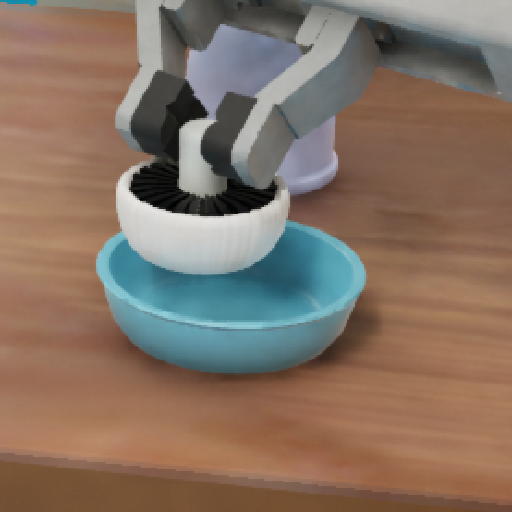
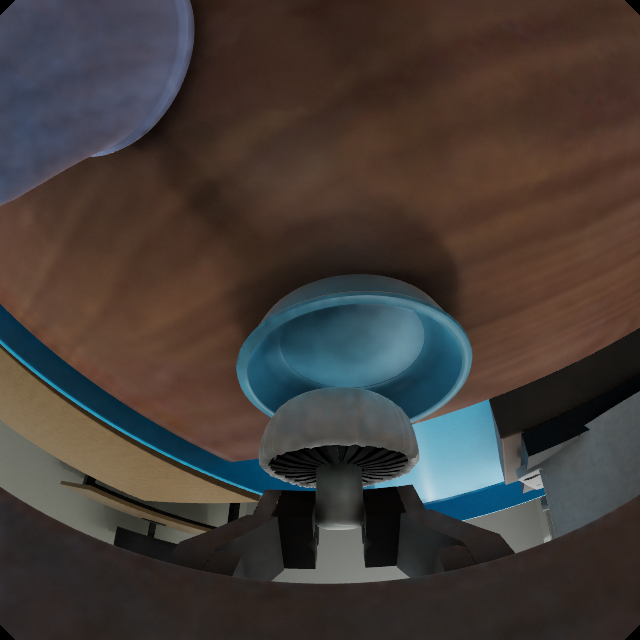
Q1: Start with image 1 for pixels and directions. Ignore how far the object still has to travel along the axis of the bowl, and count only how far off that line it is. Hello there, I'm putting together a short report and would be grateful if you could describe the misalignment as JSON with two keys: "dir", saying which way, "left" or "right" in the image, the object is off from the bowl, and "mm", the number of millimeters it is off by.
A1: {"dir": "left", "mm": 9}
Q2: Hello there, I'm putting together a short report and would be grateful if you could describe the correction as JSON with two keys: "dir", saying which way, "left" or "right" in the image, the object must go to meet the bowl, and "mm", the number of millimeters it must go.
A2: {"dir": "right", "mm": 9}
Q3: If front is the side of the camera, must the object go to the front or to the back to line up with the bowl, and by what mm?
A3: To the back, 3 mm.
